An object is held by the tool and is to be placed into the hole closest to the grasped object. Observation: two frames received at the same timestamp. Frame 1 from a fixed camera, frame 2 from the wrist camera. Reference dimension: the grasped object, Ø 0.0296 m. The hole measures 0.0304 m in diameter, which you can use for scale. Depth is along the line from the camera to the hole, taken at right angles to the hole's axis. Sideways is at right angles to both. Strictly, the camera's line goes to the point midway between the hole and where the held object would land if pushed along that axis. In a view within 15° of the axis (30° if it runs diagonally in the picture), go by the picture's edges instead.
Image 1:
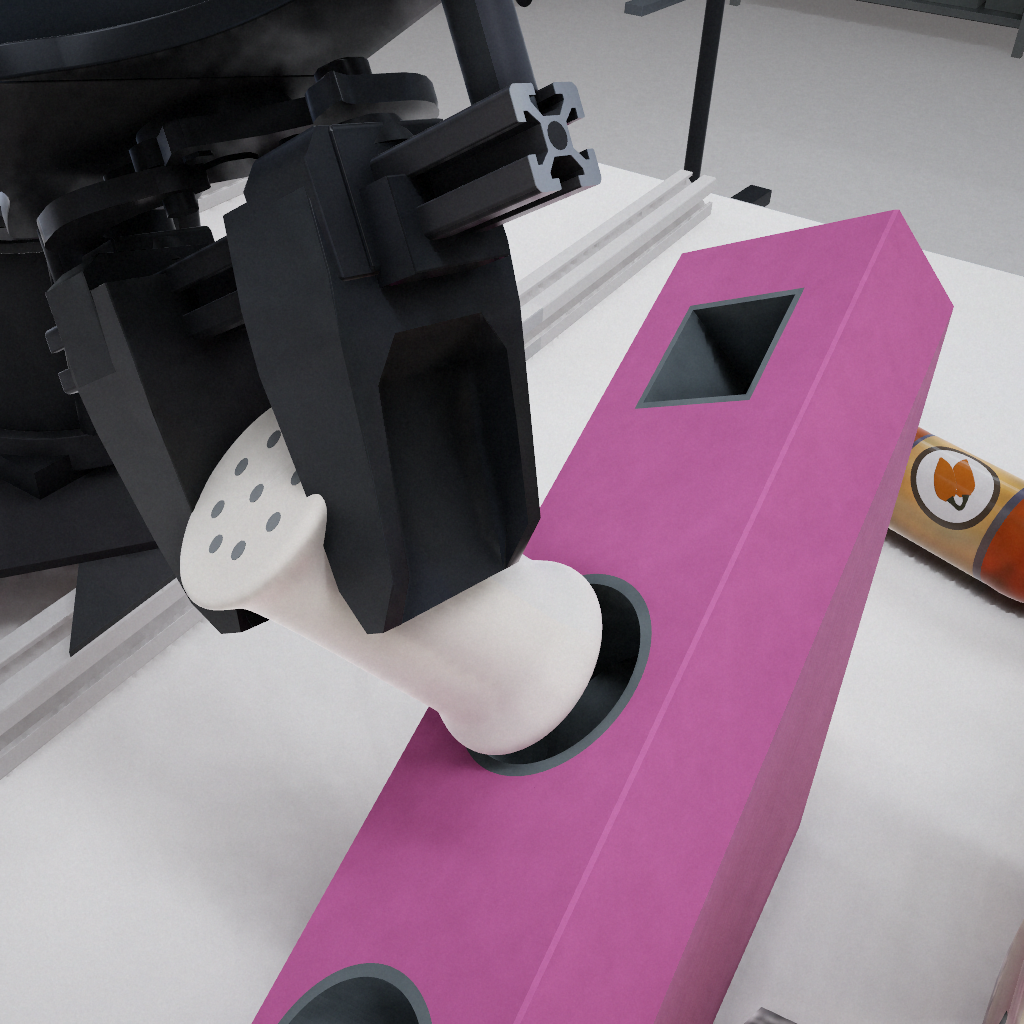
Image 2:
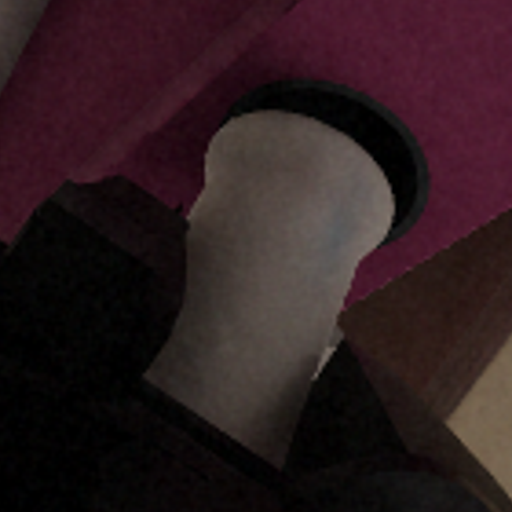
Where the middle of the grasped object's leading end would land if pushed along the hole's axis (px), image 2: (307, 165)
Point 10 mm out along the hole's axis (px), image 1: (510, 632)
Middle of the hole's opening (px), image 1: (551, 670)
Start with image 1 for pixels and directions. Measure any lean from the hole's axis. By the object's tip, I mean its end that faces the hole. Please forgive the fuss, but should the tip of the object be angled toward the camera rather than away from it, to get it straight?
Yes
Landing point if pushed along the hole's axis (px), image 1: (539, 674)
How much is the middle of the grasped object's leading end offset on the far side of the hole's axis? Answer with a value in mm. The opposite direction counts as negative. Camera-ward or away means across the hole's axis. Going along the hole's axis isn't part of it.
1.4
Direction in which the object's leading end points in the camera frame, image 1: [0.65, 0.48, 0.59]
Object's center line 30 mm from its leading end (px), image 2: (223, 347)
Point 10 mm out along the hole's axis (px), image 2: (304, 213)
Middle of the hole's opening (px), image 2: (319, 170)
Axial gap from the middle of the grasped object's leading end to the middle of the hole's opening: 4.2 mm
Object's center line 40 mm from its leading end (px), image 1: (314, 529)
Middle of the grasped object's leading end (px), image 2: (300, 182)
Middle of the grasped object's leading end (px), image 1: (522, 658)
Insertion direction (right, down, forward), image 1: [0.60, 0.60, 0.53]
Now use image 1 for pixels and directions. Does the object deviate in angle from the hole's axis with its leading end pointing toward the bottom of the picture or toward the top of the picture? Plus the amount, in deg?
Up, 7.6°
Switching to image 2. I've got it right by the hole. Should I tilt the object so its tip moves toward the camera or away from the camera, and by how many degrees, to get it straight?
Tip away from the camera, 7.9°
